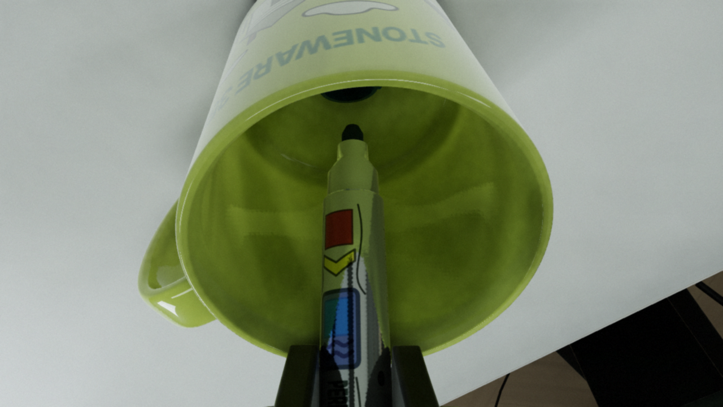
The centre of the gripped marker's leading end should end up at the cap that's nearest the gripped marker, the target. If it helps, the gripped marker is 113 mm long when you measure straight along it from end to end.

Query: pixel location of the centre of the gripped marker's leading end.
(352, 125)
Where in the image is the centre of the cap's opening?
(348, 88)
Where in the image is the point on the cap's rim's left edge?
(323, 90)
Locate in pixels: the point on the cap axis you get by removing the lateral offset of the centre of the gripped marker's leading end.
(351, 119)
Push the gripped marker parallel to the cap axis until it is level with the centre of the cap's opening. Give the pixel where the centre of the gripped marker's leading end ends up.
(349, 93)
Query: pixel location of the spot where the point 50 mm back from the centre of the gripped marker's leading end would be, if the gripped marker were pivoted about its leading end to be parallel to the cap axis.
(365, 291)
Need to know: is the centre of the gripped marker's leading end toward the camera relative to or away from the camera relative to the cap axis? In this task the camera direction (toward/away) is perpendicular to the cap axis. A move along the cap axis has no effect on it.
away
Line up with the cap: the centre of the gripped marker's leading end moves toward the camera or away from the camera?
toward
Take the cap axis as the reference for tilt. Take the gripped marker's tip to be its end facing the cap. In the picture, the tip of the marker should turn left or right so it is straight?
left
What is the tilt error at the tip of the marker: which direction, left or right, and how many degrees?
Right, 3°
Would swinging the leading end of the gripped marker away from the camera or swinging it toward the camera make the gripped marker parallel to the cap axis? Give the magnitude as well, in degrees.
toward, 4 degrees
